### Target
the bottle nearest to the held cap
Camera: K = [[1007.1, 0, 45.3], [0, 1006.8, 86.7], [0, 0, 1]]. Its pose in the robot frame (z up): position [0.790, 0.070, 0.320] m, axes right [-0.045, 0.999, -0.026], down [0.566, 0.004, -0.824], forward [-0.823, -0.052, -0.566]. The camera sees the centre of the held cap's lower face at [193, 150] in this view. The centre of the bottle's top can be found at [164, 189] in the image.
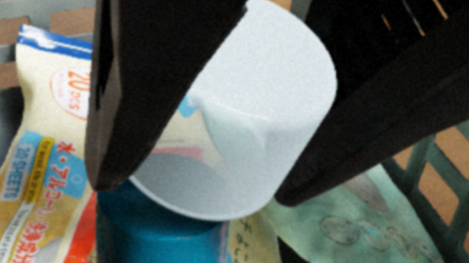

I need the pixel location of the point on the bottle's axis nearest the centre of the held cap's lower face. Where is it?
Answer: [166, 152]
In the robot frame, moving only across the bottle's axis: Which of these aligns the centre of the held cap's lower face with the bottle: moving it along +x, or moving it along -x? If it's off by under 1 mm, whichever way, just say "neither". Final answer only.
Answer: neither
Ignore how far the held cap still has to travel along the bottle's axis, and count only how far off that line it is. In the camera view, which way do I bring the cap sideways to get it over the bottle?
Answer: To the left
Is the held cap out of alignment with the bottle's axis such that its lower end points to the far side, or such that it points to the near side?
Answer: far side
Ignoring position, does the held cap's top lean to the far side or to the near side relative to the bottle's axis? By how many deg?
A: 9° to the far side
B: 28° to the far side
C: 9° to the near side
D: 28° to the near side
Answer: C
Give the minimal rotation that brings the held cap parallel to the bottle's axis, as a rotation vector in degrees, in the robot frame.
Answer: [15, -10, 0]
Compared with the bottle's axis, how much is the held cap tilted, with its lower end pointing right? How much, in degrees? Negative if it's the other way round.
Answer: -16
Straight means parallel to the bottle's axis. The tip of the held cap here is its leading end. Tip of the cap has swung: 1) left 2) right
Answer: 1
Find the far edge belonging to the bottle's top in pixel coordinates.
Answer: [167, 148]
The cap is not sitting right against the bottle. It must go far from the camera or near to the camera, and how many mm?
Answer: Near to the camera, by 1 mm.
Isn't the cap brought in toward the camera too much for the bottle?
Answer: No
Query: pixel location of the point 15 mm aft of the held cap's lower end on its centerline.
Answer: [221, 96]
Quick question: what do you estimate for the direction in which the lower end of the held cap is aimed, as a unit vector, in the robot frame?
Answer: [-0.17, -0.26, -0.95]
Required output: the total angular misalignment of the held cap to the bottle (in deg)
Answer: 18
